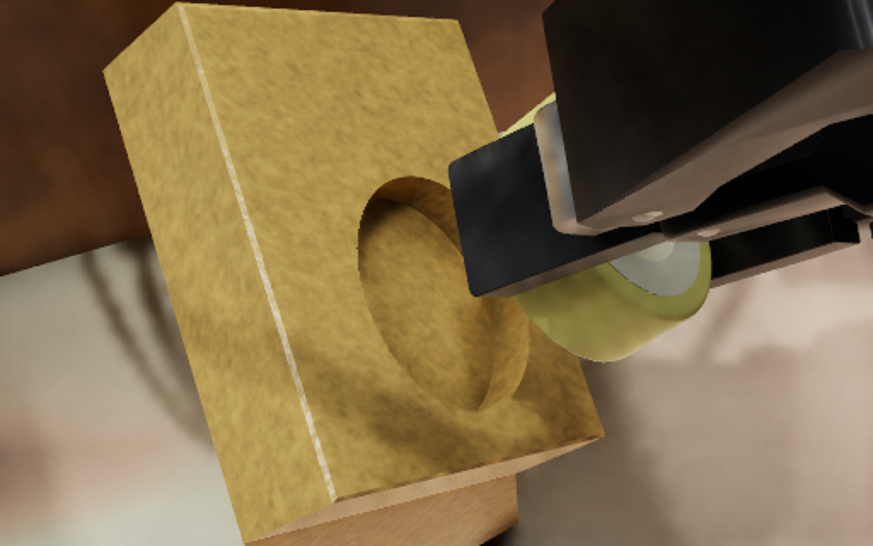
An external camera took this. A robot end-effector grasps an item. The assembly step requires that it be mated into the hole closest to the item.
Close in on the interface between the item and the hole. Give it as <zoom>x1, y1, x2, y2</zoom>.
<zoom>280, 30, 770, 520</zoom>
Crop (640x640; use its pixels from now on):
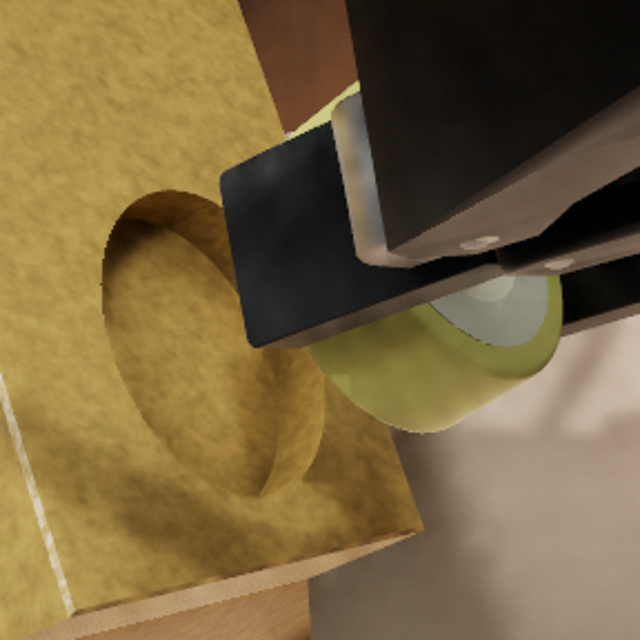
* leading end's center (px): (366, 283)
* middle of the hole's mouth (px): (217, 340)
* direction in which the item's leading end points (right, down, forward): [-0.61, 0.45, 0.65]
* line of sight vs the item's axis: 54 degrees

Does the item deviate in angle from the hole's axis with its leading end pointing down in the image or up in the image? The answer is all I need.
down

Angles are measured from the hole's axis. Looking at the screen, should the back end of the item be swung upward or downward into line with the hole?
downward

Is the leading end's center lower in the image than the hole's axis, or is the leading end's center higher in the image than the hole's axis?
lower

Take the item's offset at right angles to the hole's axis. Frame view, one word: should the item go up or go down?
up
